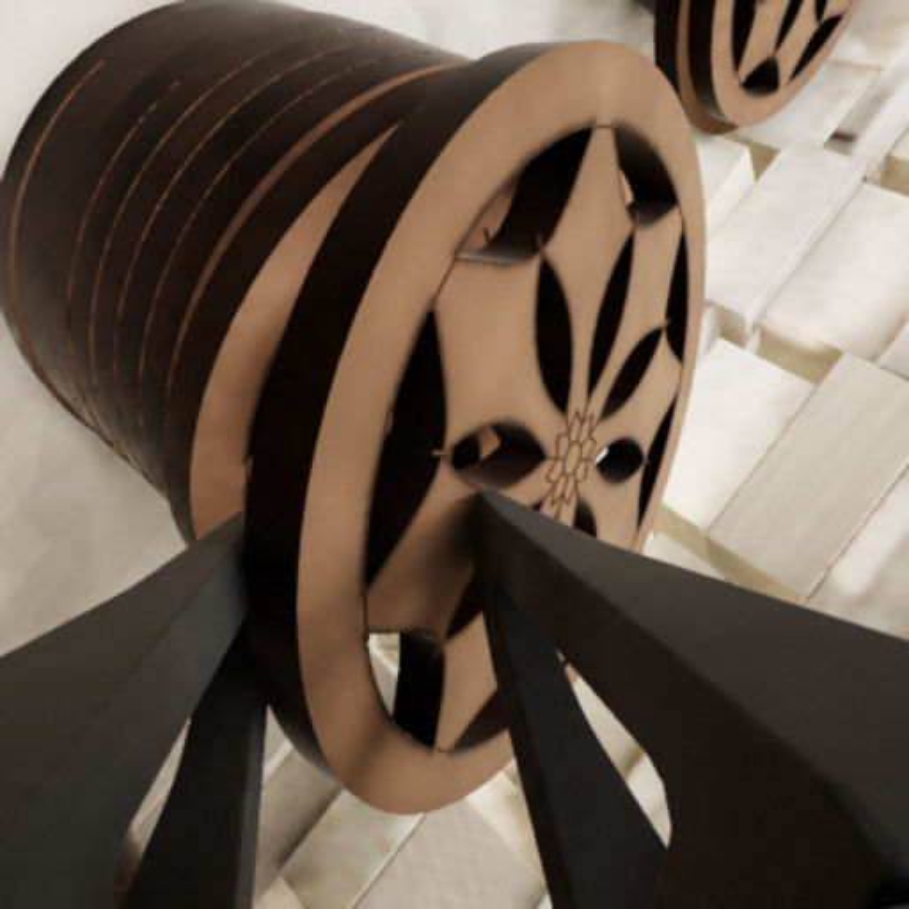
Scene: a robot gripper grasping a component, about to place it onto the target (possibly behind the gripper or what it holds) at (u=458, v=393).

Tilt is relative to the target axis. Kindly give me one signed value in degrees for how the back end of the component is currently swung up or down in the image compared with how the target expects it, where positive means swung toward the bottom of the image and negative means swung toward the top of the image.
-16°
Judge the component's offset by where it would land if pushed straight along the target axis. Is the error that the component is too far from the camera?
No
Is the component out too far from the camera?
No
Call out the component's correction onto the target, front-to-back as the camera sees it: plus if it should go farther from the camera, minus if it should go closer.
+16.7 mm
